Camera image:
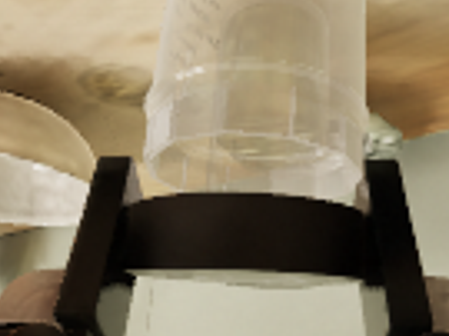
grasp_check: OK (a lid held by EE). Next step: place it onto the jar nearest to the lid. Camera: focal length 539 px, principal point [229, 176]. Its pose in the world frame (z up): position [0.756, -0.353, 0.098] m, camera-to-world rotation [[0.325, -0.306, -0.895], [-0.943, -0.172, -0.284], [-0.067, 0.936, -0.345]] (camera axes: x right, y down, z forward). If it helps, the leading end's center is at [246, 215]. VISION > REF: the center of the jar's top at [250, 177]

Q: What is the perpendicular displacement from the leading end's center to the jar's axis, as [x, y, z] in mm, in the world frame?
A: [8.0, 2.4, 0.0]
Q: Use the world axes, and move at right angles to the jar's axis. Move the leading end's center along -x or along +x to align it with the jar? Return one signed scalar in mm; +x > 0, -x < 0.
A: +8
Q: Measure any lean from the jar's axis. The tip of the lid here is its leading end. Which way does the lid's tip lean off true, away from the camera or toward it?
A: Toward
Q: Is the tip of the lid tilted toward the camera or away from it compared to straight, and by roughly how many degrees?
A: Toward the camera, 7°
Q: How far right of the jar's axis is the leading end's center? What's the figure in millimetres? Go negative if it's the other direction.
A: 0
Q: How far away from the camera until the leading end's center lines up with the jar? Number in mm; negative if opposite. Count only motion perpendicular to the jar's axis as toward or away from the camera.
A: -8
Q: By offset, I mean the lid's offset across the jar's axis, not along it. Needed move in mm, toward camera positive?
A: 8 mm
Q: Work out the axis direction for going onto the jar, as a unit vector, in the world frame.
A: [0.00, 0.00, -1.00]
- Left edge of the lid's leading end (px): [130, 211]
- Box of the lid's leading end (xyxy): [128, 190, 365, 232]
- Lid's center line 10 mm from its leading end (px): [245, 262]
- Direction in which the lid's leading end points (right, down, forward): [0.04, -0.97, 0.24]
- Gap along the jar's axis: 6 mm
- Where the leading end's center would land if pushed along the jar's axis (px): [248, 190]
